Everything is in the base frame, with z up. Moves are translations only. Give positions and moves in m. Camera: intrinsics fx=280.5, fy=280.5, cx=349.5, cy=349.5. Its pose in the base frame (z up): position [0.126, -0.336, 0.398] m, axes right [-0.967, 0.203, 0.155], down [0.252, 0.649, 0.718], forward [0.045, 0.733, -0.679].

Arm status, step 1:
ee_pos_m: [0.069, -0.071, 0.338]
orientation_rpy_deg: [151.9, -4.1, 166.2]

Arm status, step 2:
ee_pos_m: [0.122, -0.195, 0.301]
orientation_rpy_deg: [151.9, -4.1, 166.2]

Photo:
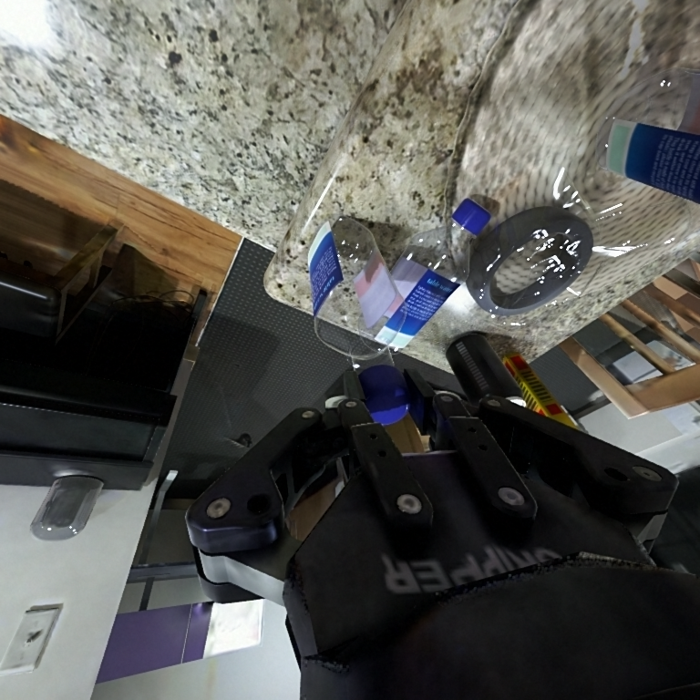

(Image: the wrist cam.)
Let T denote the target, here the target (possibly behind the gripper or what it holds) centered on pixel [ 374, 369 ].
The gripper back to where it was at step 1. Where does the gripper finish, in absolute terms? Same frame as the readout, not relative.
[0.069, -0.071, 0.338]

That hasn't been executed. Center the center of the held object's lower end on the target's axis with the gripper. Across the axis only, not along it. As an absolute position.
[0.122, -0.195, 0.301]
